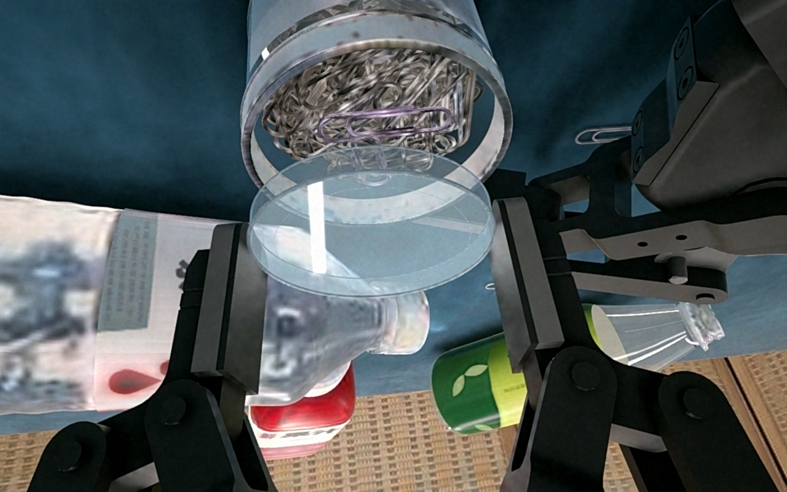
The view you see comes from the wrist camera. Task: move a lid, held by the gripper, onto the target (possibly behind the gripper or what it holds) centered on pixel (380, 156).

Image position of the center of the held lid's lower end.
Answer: (372, 226)
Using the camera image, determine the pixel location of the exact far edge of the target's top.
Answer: (388, 226)
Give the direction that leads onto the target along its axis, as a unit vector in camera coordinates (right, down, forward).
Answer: [-0.13, -0.86, 0.49]
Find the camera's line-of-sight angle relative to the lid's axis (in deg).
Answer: 58 deg
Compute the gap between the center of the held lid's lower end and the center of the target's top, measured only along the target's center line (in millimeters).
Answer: 2.0 mm
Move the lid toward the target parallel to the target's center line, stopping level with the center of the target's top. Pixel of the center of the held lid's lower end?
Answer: (371, 219)
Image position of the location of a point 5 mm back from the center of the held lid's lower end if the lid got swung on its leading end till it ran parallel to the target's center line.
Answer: (374, 242)
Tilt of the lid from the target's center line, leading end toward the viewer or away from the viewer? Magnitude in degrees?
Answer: Away, 1 deg
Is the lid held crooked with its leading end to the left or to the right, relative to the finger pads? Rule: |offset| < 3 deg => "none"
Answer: none
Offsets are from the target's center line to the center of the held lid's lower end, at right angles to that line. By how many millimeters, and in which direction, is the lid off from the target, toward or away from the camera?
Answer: 24.4 mm away from the camera
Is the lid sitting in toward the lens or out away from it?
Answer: out
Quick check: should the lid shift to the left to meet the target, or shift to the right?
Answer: It should shift to the right.
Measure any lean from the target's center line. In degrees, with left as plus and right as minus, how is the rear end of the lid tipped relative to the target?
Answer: +3°
